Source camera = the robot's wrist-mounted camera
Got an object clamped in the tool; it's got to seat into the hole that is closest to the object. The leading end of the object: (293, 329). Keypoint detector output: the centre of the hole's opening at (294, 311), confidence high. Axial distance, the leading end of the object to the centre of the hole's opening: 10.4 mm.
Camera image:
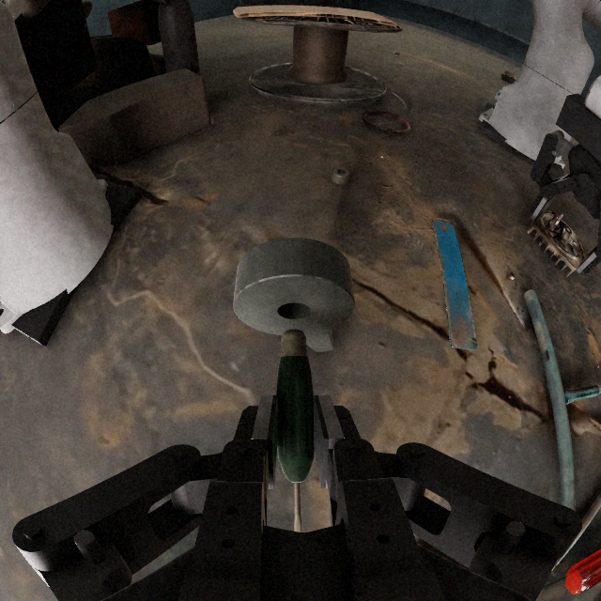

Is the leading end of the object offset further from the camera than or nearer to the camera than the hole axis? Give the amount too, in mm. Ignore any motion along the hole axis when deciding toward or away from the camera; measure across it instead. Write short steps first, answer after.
Leading end at (293, 329), hole at (294, 311)
Gap along the axis ≈ 10.4 mm
Pushed straight in, it lands at (293, 309)
Its miss has a component of 1.9 px nearer to the camera
Scale that way ≈ 1.04 px/mm
Offset = 1.9 / 1.04 = 1.8 mm
So: 1.8 mm nearer
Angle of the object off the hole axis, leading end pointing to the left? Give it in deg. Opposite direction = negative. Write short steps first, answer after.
Leading end at (293, 329)
50 mm back along its center line: (295, 441)
If it were straight, that would be at (295, 443)
The difference has a component of 0.7 px to the right
At about 2.42 px/mm, that's 0.7 / 2.42 = 0.3 mm
Its rear end leans asin(0.3 / 50) = 0° that way
So: 0
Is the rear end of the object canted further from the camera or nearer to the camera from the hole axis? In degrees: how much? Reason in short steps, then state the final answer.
If it were straight, the object would be seen about 65° from end-on
It's seen about 79° from end-on
Its rear end leans 79 - 65 = 14° further from the camera, so its leading end points nearer to the camera
So: 14 deg further
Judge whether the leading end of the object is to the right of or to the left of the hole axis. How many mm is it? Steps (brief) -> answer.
Leading end at (293, 329), hole at (294, 311)
Gap along the axis ≈ 10.4 mm
Pushed straight in, it lands at (293, 309)
Its miss has a component of 0.6 px to the left
Scale that way ≈ 2.13 px/mm
Offset = 0.6 / 2.13 = 0.3 mm
So: 0.3 mm left
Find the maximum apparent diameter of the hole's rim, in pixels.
34
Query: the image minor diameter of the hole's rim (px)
16
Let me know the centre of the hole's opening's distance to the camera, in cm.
14.2 cm
